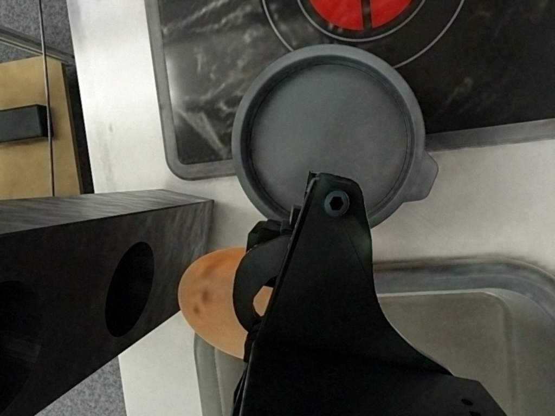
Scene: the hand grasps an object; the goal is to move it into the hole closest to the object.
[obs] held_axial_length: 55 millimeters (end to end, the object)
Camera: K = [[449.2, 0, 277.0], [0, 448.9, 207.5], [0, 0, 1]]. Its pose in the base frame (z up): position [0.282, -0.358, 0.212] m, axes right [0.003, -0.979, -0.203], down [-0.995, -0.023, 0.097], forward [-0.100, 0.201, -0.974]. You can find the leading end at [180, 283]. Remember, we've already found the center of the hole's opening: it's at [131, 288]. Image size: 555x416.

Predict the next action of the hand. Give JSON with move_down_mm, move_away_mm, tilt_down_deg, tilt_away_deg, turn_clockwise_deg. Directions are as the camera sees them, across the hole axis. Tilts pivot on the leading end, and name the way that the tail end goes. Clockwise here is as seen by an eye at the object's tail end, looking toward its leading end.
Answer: {"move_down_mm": 5.6, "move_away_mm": 0.2, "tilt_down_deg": -1, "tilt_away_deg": -6, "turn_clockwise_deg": 0}
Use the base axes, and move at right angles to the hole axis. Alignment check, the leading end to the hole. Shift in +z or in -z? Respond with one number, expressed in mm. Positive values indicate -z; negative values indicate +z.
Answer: -2
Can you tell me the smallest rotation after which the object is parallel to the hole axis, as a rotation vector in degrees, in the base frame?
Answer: [-5, 1, 3]
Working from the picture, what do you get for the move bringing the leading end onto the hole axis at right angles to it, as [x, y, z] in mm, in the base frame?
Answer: [-5.2, 0.9, 1.9]
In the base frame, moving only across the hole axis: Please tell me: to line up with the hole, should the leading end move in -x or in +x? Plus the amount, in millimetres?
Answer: -x, 5 mm
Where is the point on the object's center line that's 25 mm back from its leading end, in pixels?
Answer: [250, 302]
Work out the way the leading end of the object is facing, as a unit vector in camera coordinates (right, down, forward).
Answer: [-0.97, -0.24, 0.08]
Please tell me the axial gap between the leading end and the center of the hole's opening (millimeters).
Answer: 17 mm
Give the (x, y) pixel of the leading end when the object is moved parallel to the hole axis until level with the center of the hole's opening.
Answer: [136, 272]
